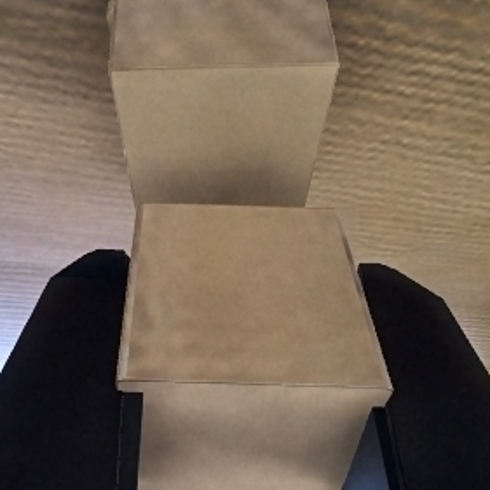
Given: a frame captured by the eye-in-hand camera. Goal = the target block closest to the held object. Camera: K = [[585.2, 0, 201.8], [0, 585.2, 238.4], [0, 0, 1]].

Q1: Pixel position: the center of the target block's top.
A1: [220, 202]
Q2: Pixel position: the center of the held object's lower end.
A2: [232, 272]
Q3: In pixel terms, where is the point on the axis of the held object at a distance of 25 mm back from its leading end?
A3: [239, 412]
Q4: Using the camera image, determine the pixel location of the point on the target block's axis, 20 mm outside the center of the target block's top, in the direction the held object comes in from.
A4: [224, 311]
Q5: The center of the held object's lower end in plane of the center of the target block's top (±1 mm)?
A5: no
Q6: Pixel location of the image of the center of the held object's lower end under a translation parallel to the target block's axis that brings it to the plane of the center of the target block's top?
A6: [229, 210]
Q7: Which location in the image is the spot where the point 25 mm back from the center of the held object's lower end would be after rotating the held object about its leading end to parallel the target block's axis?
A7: [241, 431]
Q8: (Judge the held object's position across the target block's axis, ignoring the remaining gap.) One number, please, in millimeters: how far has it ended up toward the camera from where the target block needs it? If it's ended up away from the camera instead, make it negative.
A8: -2.4 mm
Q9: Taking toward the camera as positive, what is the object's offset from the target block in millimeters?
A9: -2.4 mm
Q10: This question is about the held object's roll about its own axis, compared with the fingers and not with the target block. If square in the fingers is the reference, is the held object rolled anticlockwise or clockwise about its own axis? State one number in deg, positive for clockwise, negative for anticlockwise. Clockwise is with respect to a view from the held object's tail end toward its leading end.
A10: -1
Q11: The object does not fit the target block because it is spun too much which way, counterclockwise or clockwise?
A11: clockwise
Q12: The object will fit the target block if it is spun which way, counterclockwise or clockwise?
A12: counterclockwise
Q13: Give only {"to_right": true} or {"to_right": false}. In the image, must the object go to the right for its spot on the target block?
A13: {"to_right": false}
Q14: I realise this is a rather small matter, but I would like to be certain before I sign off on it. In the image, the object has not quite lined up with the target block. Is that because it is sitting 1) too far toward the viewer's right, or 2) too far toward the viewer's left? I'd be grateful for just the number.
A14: 1
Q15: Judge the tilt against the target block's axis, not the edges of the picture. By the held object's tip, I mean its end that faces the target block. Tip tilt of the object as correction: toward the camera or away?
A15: As correction, the tip should be tilted 15° toward the camera.
